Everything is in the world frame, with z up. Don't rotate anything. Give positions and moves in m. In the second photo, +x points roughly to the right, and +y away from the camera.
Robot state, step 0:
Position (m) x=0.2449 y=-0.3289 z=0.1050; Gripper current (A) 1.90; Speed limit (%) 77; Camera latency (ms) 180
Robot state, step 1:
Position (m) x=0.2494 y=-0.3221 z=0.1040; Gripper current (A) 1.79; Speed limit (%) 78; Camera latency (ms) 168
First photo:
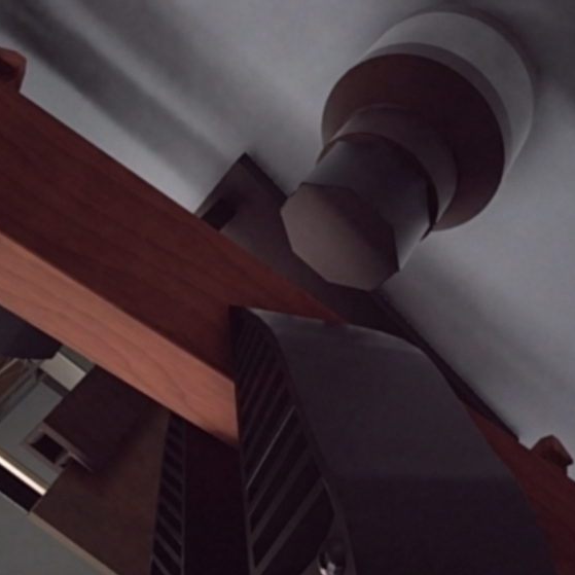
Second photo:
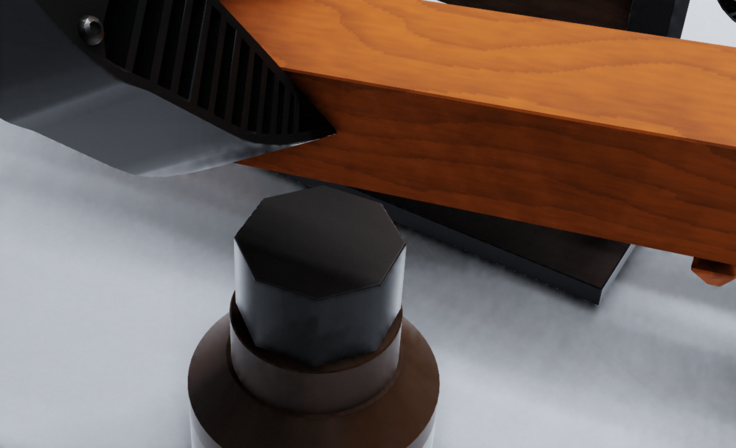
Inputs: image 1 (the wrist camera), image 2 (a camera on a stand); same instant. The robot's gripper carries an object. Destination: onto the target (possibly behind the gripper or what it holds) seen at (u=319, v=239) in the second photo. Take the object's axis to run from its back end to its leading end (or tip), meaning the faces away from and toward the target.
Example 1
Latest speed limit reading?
78%

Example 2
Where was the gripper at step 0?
x=0.2449 y=-0.3289 z=0.1050
